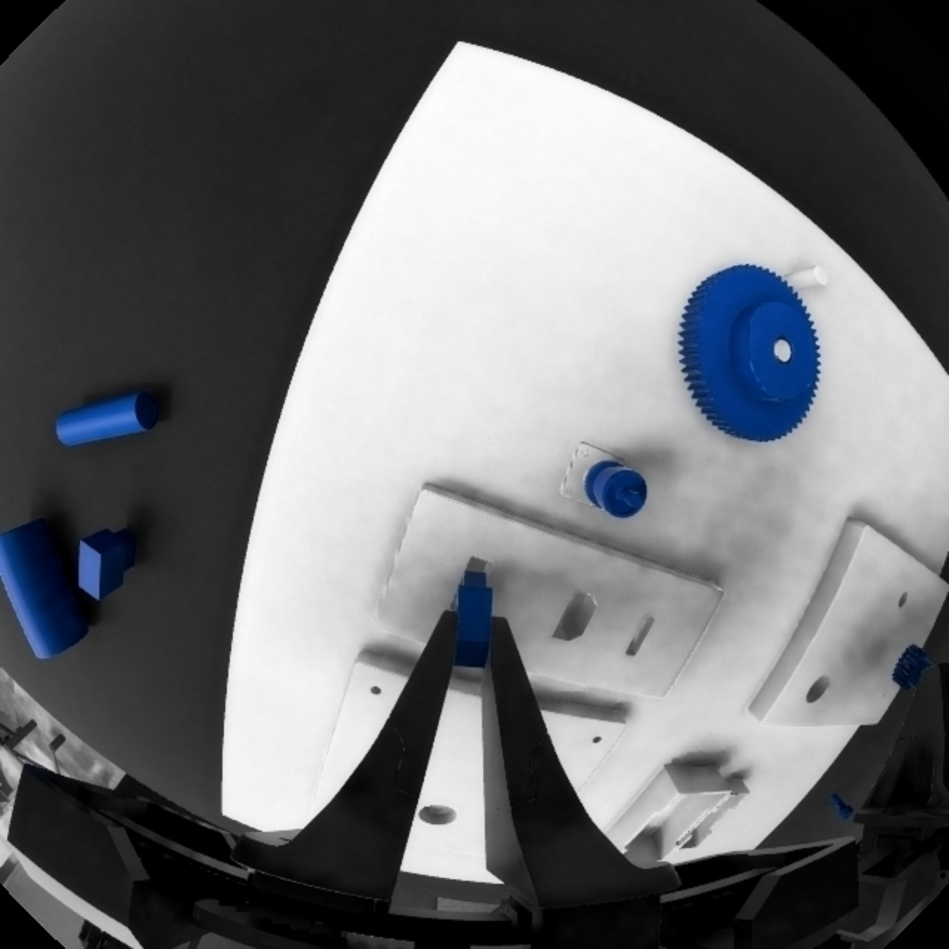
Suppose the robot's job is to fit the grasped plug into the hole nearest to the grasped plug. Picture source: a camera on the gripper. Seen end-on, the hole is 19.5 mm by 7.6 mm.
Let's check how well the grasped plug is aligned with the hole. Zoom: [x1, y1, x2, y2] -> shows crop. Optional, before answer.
[400, 490, 580, 670]
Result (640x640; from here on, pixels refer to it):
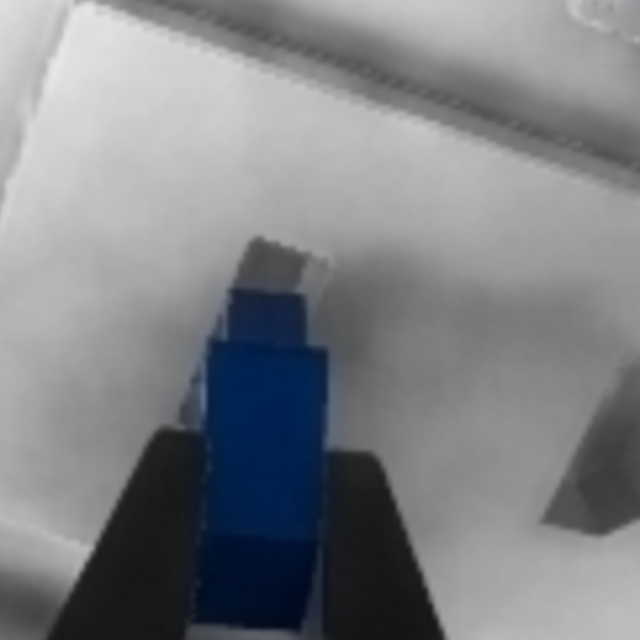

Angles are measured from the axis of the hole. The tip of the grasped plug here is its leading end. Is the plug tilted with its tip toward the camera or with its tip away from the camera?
It's tilted 9° with its tip toward the camera.

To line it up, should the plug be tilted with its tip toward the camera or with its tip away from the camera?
Tilt it 9° with its tip away from the camera.

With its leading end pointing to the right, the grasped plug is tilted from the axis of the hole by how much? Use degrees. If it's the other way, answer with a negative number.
4

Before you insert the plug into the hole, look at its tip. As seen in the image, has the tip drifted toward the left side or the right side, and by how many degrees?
The right side, 4 degrees

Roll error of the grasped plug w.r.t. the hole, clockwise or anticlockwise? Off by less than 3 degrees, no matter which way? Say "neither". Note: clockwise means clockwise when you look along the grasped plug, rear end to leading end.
Anticlockwise

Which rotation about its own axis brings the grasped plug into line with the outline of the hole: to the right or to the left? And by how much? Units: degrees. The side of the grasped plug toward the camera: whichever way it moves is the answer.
Right, 15 degrees

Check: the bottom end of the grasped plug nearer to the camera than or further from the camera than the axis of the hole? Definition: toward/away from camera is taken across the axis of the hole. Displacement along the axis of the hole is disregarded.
Further

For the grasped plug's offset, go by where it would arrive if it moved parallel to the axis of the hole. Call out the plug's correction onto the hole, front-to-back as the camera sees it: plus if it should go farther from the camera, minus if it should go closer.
-2 mm

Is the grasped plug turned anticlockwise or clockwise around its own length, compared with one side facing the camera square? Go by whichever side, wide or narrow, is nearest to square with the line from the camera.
Clockwise

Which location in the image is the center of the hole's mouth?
(253, 345)

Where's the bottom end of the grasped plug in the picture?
(256, 378)

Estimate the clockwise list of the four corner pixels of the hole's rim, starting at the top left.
(252, 235), (335, 263), (254, 449), (174, 424)

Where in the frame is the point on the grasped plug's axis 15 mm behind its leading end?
(253, 488)

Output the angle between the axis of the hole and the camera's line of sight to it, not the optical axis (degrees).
25 degrees

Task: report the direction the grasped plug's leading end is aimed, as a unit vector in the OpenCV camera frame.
[0.01, -0.34, 0.94]

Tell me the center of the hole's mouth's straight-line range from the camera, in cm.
13.6 cm

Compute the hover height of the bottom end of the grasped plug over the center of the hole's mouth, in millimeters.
2 mm

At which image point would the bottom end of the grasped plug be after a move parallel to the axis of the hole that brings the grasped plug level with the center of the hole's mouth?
(254, 366)

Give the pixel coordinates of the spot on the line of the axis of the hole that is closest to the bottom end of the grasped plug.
(254, 357)

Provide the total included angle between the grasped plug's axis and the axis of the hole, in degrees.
10 degrees
